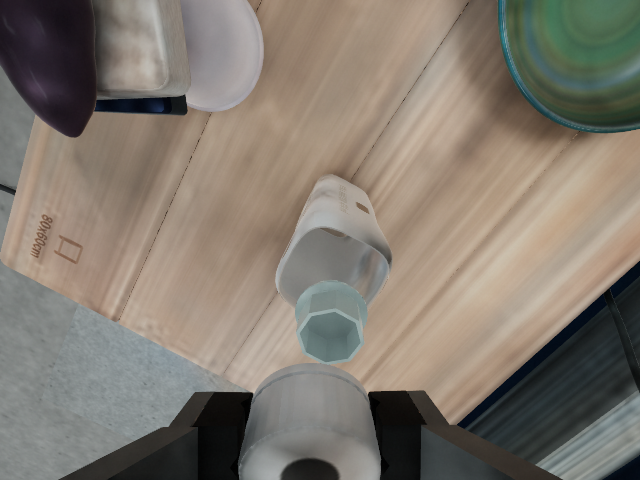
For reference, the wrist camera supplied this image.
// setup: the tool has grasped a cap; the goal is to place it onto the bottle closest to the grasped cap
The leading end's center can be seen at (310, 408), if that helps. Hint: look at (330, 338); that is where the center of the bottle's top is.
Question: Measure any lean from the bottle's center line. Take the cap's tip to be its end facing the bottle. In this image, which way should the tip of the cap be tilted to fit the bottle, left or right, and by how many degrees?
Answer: Right, 4 degrees
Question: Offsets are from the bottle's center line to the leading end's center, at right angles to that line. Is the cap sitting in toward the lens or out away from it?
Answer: in
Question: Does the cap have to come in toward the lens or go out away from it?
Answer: out
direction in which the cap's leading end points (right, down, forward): [-0.02, -0.35, 0.94]
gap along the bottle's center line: 34 mm
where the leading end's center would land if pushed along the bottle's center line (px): (318, 329)
